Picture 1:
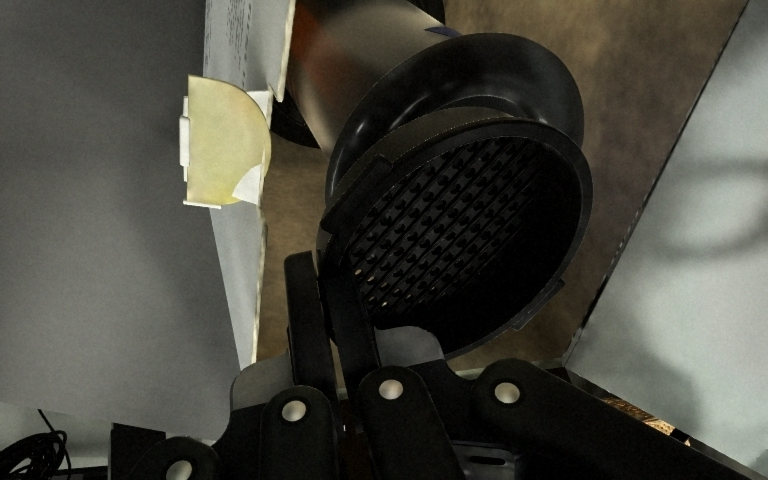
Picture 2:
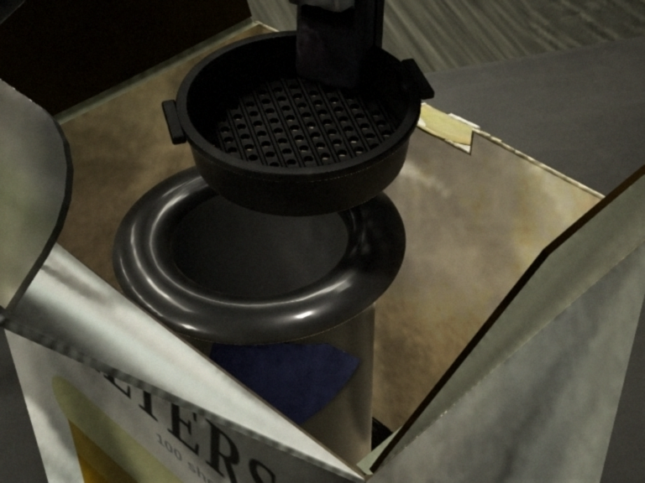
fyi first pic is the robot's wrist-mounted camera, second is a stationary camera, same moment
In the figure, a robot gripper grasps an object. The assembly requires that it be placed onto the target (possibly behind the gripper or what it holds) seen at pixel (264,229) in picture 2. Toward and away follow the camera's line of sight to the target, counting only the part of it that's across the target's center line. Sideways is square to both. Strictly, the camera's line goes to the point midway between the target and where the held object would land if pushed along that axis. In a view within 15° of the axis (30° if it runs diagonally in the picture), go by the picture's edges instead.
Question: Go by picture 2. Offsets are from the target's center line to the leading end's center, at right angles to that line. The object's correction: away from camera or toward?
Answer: Toward the camera.
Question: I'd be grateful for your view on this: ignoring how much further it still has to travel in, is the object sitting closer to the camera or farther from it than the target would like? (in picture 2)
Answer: farther
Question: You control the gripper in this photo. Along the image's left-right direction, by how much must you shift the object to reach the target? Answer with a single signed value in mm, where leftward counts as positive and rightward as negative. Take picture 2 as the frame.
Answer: +11.1 mm
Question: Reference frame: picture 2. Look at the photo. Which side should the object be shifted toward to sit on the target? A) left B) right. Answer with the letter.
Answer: A
